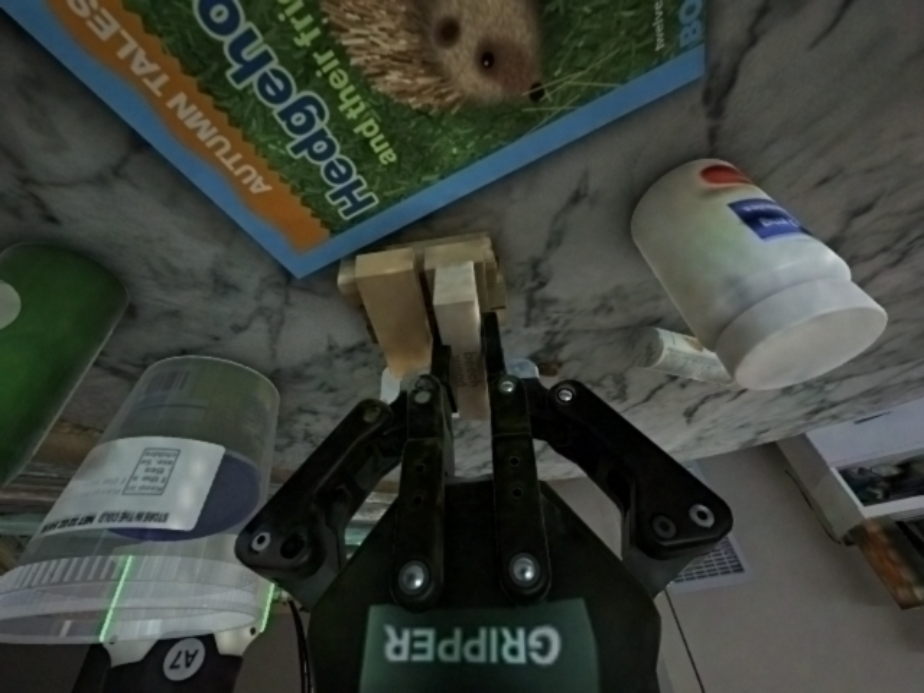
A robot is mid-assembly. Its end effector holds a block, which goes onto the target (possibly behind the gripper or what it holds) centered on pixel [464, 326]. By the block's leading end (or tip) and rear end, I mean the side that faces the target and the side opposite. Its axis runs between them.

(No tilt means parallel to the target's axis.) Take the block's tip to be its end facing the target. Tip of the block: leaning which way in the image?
Right
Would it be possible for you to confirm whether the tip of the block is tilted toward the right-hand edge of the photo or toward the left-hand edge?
It is tilted toward the right-hand edge.
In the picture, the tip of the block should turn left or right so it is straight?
left
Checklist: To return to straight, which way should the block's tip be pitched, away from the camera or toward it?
The tip should be pitched 6° toward the camera.
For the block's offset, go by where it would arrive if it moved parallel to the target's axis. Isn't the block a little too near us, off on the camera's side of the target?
Yes
